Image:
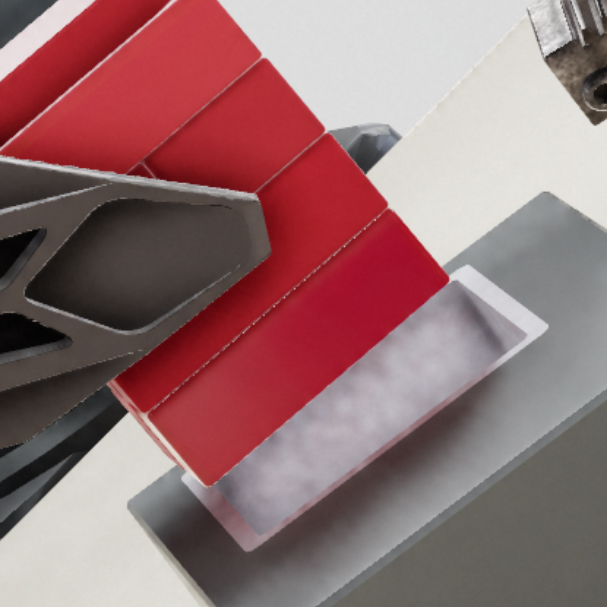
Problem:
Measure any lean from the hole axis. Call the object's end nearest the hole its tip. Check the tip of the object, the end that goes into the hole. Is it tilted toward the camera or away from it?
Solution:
Toward the camera
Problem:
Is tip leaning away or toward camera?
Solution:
toward
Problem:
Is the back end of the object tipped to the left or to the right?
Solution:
left
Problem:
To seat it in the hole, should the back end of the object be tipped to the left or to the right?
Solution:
right
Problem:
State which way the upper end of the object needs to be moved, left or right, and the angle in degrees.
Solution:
Right, 4 degrees
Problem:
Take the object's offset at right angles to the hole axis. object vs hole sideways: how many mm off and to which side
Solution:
2.4 mm, left
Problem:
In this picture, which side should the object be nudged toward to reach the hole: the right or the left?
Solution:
It should be nudged toward the right.
